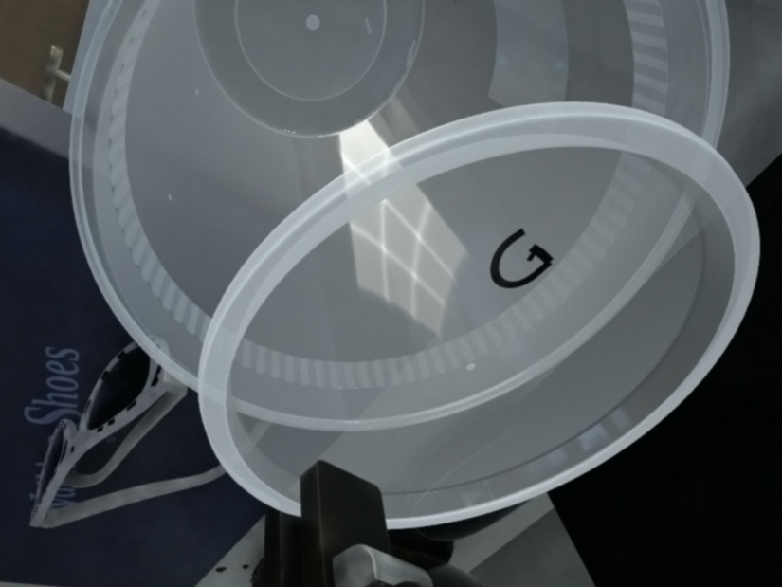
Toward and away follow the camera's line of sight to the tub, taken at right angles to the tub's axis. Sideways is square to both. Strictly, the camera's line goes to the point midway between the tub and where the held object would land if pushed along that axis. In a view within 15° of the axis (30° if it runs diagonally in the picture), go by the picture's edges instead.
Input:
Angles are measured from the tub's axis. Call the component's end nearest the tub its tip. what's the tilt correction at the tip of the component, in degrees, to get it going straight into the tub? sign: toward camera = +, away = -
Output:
-2°
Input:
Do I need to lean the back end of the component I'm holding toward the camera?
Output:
Yes.
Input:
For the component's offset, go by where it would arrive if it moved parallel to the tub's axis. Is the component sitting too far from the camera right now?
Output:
Yes
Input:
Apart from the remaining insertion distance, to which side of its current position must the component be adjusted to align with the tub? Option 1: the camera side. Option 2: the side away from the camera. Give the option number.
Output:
1
